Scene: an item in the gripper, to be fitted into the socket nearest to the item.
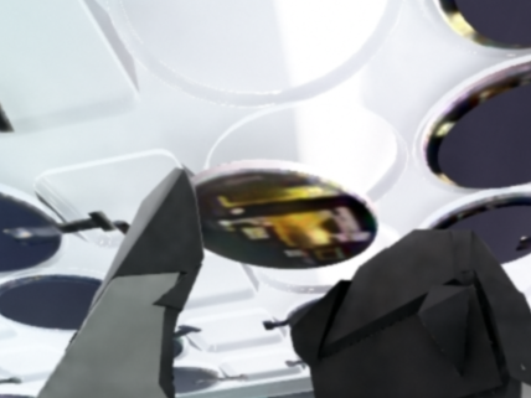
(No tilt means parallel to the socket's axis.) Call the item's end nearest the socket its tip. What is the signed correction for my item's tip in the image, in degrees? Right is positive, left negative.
-10°
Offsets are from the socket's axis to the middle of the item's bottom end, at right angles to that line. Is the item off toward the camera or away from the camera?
toward the camera
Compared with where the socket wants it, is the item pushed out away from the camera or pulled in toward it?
Pulled in
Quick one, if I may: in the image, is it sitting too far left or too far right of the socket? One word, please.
left
